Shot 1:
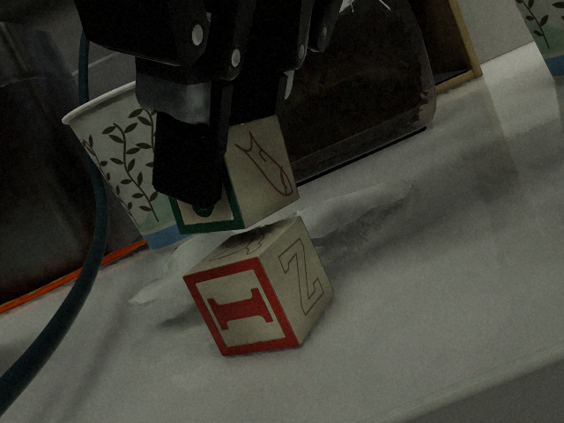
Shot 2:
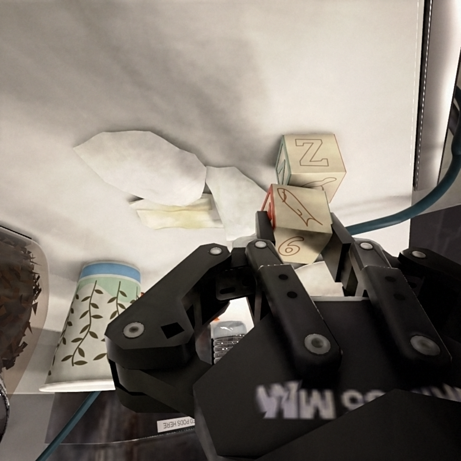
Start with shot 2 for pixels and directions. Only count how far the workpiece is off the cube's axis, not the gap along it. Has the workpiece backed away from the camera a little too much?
Yes
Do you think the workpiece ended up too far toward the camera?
No
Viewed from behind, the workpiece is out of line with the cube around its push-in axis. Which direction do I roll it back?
Counterclockwise
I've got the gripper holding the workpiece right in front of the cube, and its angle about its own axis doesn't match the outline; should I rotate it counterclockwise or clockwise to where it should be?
Rotate it 8° counterclockwise.
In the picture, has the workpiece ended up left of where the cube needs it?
Yes
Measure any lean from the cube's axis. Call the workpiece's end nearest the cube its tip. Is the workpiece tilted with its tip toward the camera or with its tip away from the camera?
It's tilted 9° with its tip away from the camera.
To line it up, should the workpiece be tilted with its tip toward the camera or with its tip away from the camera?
Tilt it 9° with its tip toward the camera.
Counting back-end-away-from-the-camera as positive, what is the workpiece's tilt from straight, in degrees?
-9 degrees
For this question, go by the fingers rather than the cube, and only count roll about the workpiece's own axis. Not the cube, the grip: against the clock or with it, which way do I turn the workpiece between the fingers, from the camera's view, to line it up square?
against
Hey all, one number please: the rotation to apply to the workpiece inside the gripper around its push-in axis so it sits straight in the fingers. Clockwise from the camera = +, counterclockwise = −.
-10°
